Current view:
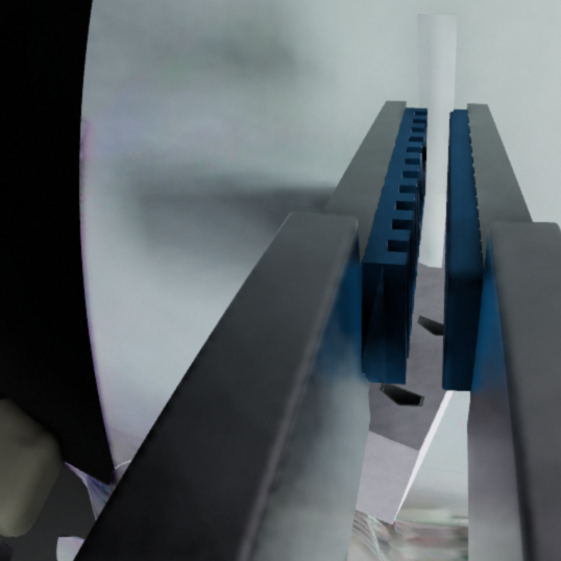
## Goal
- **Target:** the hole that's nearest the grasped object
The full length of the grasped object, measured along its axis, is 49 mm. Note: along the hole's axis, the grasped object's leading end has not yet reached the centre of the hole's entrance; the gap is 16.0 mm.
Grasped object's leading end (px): (429, 264)
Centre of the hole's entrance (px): (435, 328)
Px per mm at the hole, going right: 4.7
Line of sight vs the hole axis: 43°
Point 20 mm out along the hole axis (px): (454, 259)
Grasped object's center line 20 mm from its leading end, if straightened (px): (449, 179)
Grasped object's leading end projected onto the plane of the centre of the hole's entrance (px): (417, 318)
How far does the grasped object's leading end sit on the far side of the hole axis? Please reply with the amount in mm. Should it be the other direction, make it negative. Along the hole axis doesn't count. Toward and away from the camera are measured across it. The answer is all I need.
1.4
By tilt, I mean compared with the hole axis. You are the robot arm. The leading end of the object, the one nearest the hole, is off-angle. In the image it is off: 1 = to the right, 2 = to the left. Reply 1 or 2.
1
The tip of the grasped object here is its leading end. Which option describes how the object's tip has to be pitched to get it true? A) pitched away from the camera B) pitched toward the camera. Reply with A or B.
A
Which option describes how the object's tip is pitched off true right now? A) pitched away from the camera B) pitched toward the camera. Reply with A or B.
B
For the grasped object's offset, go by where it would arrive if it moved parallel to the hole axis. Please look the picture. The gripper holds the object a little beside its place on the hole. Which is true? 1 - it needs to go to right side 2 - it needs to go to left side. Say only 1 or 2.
1
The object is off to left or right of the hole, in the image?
Left
